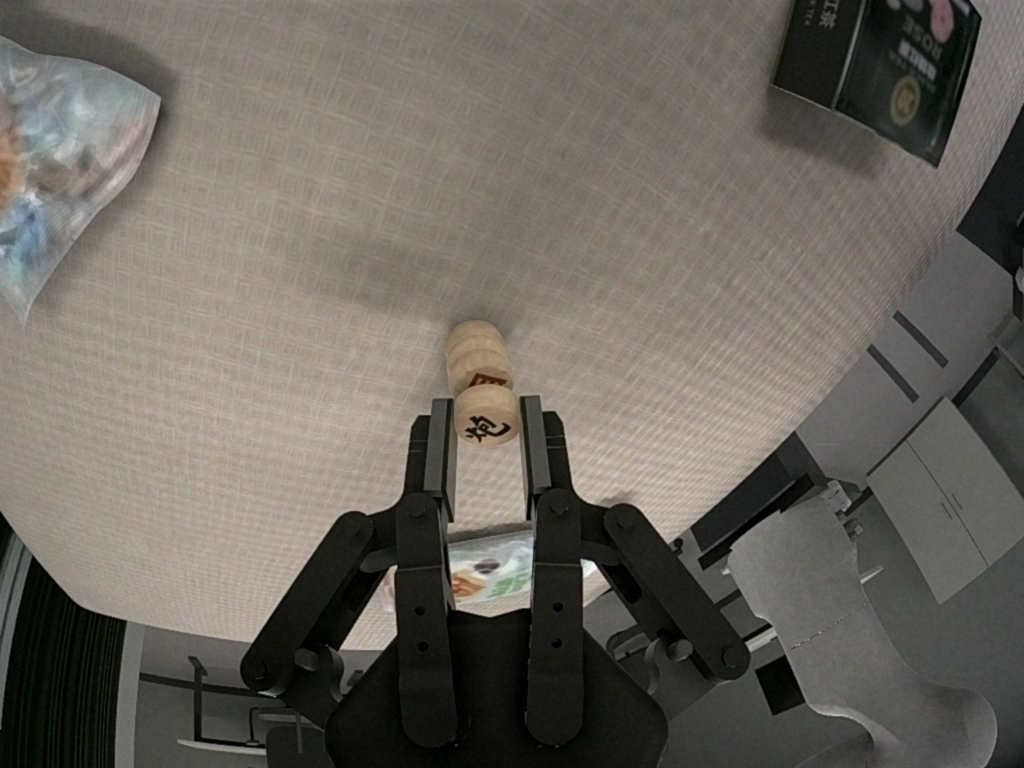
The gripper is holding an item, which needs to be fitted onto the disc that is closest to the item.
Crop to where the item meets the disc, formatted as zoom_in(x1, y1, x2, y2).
zoom_in(430, 340, 540, 450)
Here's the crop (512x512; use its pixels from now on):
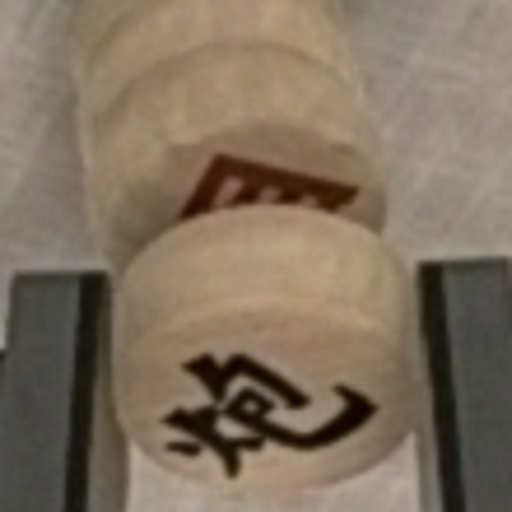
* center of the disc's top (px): (248, 232)
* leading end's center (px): (268, 300)
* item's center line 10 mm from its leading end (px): (269, 402)
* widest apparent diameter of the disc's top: 291 px
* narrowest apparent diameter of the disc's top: 203 px
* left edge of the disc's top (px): (106, 267)
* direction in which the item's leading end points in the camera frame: [-0.05, -0.73, 0.69]
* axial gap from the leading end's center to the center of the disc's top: 7.4 mm
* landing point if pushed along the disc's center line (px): (251, 234)
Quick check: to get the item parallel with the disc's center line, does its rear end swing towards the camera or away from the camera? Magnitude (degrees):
1° towards
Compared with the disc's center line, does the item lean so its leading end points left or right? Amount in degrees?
10° right
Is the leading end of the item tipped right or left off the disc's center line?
right
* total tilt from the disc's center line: 10°
